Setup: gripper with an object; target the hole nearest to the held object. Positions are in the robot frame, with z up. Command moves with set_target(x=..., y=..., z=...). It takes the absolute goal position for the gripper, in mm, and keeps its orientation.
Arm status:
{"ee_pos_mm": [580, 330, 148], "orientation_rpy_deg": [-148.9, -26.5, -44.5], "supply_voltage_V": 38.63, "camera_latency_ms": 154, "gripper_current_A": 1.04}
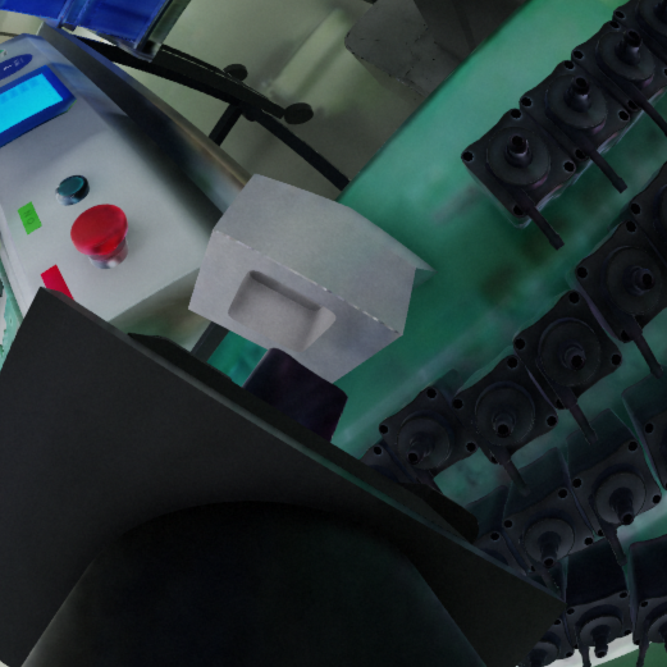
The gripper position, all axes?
[580, 330, 148]
